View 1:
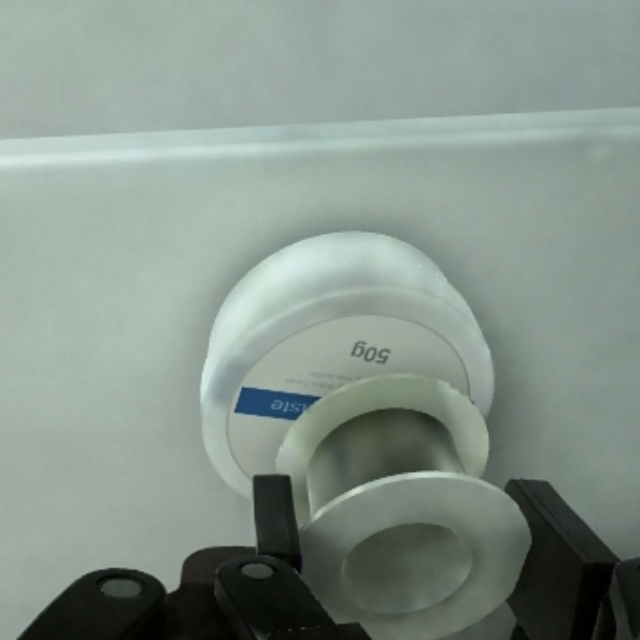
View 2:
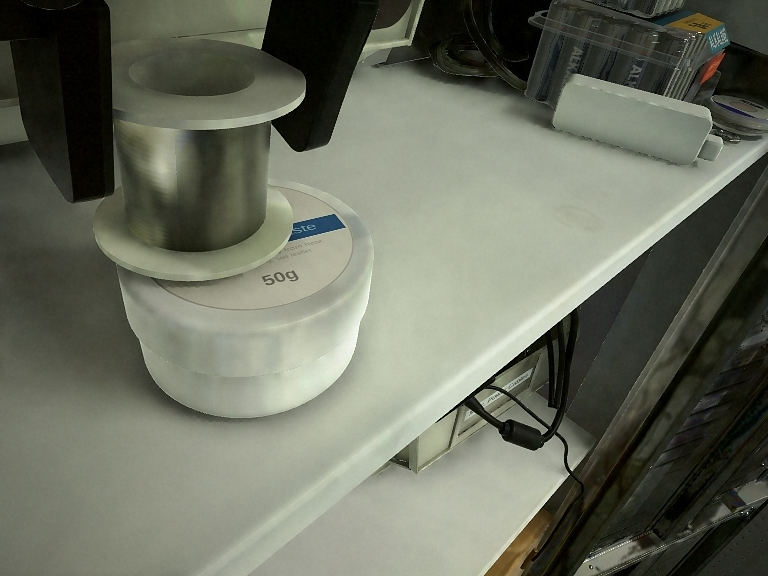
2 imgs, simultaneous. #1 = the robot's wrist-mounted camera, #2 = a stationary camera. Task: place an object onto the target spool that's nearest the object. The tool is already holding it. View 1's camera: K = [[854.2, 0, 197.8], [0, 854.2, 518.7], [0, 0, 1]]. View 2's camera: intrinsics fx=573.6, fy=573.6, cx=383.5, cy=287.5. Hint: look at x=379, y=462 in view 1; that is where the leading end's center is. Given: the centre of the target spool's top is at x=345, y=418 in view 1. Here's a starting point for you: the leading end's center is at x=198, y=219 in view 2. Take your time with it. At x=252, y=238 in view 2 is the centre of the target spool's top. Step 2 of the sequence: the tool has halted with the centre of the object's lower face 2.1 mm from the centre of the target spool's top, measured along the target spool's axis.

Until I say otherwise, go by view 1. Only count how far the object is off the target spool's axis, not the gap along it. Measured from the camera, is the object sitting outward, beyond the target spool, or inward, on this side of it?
Outward
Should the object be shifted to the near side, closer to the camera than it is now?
Yes
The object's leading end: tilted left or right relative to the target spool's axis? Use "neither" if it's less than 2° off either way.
neither
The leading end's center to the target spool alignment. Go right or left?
Left
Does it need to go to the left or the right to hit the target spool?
left
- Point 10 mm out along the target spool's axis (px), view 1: x=351, y=448
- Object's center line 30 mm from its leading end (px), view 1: x=402, y=563
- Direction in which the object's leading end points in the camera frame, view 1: [0.02, -0.67, 0.74]
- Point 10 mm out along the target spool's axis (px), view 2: x=252, y=199
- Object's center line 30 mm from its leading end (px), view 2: x=190, y=86
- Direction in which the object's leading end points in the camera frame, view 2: [-0.15, 0.78, 0.61]
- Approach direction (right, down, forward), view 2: [-0.14, 0.78, 0.62]
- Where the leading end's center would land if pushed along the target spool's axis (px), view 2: x=198, y=227
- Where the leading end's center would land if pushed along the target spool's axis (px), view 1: x=377, y=456
